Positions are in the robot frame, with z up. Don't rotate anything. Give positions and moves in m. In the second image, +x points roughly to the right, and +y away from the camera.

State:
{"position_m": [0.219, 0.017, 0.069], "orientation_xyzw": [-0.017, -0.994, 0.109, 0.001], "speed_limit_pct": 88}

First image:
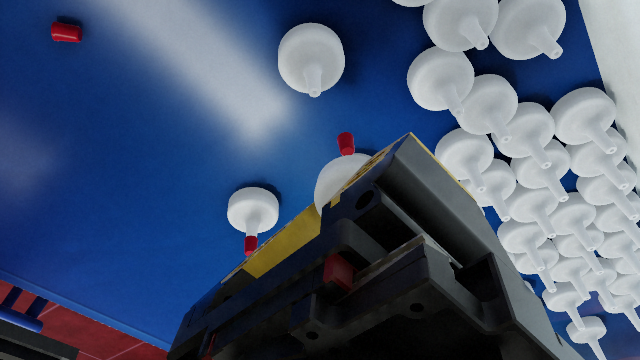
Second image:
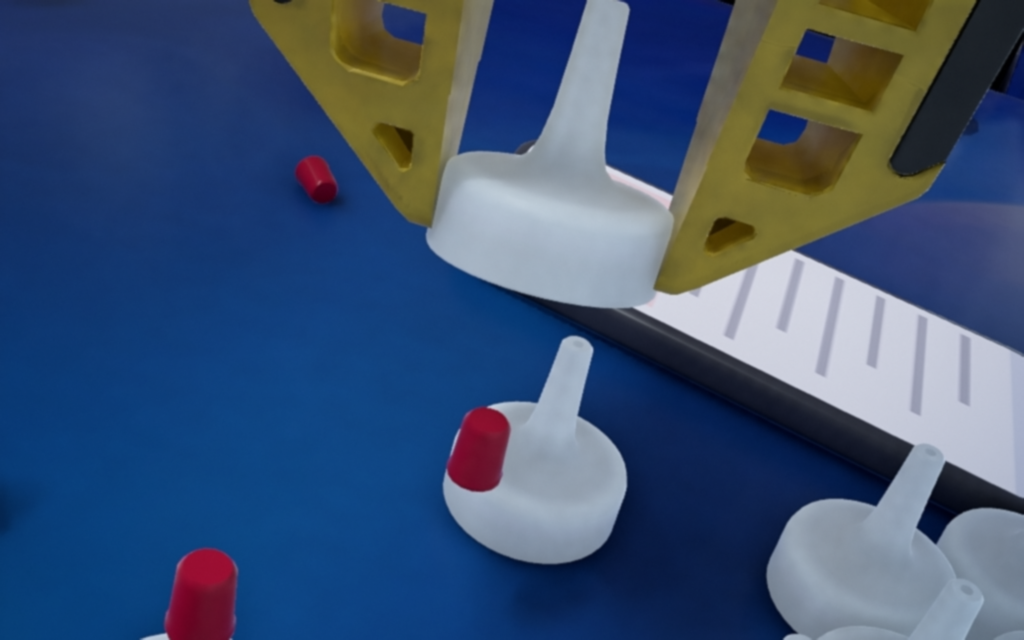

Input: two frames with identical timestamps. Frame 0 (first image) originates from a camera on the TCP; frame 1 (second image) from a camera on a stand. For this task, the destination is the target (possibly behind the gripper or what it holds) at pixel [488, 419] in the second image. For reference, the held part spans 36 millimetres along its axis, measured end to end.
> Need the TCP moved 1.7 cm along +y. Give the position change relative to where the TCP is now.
[0.000, 0.017, 0.000]

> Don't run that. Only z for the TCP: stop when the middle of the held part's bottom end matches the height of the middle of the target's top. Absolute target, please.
[0.219, 0.017, 0.042]
